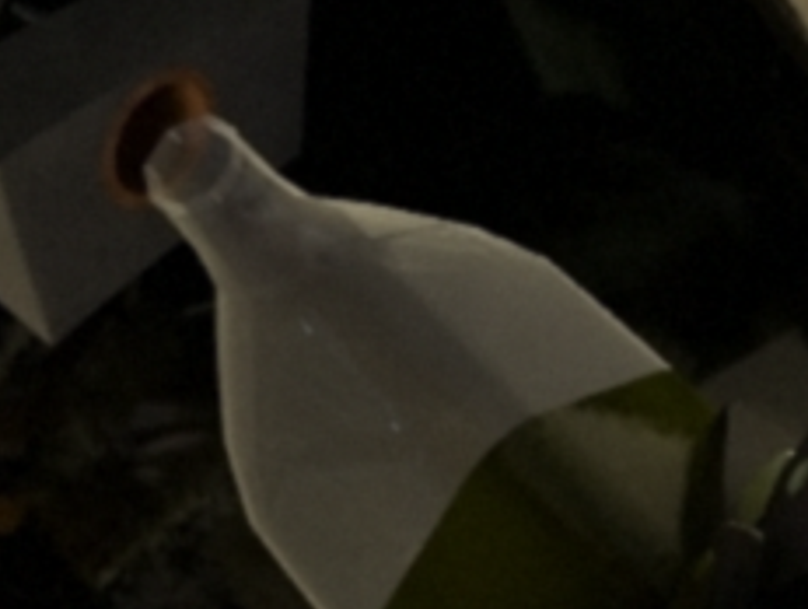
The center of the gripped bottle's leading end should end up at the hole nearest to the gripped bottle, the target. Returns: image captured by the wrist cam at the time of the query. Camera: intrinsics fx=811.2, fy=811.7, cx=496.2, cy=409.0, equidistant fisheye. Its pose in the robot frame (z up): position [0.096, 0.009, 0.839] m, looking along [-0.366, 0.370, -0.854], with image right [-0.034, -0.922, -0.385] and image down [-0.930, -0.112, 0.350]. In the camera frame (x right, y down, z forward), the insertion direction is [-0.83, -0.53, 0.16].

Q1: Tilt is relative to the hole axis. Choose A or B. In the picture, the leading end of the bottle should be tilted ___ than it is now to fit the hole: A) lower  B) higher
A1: A

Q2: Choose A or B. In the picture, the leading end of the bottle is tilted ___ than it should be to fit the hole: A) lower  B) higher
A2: B

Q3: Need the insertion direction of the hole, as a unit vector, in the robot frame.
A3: [0.46, 0.89, 0.00]

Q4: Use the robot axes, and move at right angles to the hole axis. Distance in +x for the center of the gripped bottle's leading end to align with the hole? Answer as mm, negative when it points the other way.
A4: 0

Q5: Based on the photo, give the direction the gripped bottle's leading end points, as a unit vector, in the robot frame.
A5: [0.51, 0.82, -0.27]

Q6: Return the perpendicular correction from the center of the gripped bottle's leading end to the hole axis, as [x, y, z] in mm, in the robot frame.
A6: [-0.3, 0.2, -3.8]

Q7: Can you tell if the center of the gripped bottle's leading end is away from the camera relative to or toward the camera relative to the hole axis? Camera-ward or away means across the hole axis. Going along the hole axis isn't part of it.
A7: Toward

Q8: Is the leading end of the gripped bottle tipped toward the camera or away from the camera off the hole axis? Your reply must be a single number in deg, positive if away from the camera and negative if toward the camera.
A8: 12

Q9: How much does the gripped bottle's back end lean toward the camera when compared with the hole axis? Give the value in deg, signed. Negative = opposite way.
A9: 12
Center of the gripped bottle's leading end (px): [191, 162]
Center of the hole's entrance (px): [161, 139]
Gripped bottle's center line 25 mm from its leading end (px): [243, 219]
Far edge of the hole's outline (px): [192, 157]
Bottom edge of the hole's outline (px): [130, 193]
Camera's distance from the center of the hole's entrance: 20.8 cm
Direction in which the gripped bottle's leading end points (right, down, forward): [-0.67, -0.66, 0.34]
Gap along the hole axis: 15 mm
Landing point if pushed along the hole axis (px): [151, 139]
